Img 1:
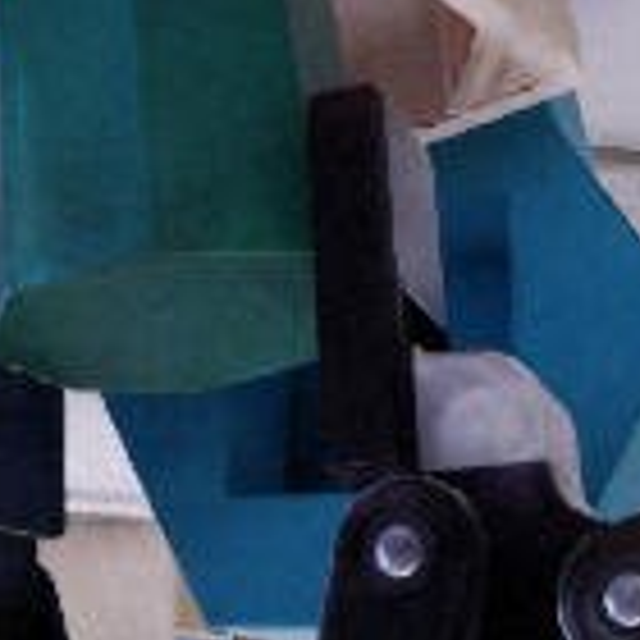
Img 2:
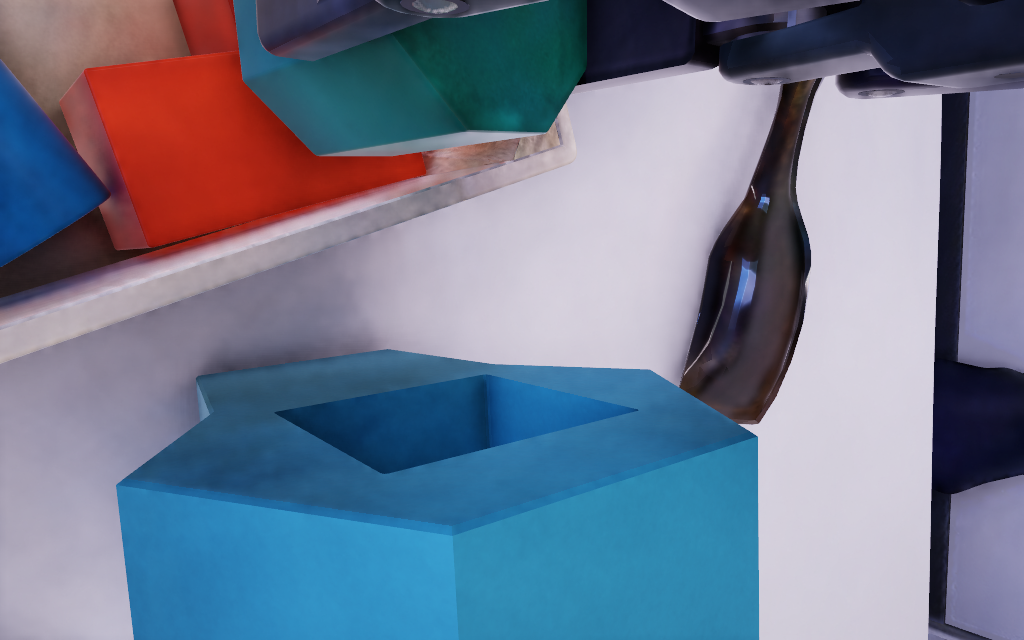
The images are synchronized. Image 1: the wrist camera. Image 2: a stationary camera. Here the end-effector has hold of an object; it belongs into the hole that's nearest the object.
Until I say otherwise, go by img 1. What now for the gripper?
Swing the object's back end 2° to the right, pivoting on its leading end. Roll it 10° clockwise, as seen from its back end. Move the object 3 mm toward the bottom of the picture. Then push it straight in.
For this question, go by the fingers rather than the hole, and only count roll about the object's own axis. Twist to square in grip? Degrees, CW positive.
+6°
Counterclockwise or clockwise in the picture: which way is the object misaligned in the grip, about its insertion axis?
counterclockwise
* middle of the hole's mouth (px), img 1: (368, 346)
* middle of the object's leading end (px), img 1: (247, 223)
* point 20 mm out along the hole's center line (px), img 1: (317, 303)
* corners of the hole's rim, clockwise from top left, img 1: (239, 227), (507, 190), (516, 480), (225, 497)
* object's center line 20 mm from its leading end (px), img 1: (163, 162)
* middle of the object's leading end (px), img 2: (423, 145)
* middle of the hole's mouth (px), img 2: (448, 411)
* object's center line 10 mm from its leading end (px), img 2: (417, 80)
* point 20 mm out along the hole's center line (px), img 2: (441, 288)
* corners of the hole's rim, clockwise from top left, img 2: (272, 412), (486, 374), (640, 410), (383, 474)
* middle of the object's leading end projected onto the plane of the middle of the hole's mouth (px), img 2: (439, 408)
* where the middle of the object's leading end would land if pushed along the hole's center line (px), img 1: (366, 329)
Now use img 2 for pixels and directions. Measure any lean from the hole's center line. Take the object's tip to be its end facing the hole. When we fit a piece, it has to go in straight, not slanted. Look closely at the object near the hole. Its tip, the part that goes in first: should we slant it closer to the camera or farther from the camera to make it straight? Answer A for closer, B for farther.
A
